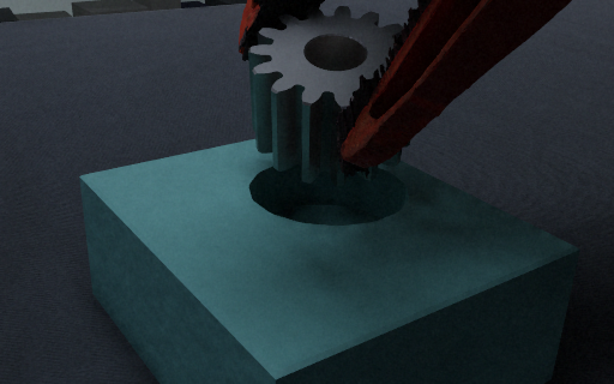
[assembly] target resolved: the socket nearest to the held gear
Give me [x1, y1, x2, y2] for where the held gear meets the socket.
[140, 0, 430, 290]
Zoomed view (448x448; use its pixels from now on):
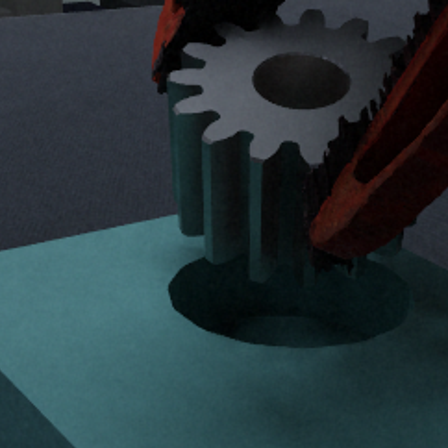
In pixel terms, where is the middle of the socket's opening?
(290, 290)
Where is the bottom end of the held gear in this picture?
(295, 202)
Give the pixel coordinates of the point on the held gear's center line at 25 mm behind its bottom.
(301, 83)
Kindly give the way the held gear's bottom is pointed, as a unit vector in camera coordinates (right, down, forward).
[-0.01, 0.69, 0.72]
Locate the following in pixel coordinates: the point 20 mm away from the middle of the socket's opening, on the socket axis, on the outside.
(296, 182)
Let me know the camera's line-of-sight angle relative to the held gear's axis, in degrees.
49 degrees
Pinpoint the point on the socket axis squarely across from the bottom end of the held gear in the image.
(294, 214)
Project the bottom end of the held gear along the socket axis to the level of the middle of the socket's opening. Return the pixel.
(291, 276)
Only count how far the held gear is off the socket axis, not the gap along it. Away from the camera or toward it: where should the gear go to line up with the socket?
Toward it
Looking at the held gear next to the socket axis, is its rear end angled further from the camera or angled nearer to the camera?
Nearer
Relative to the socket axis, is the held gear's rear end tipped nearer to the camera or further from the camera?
Nearer
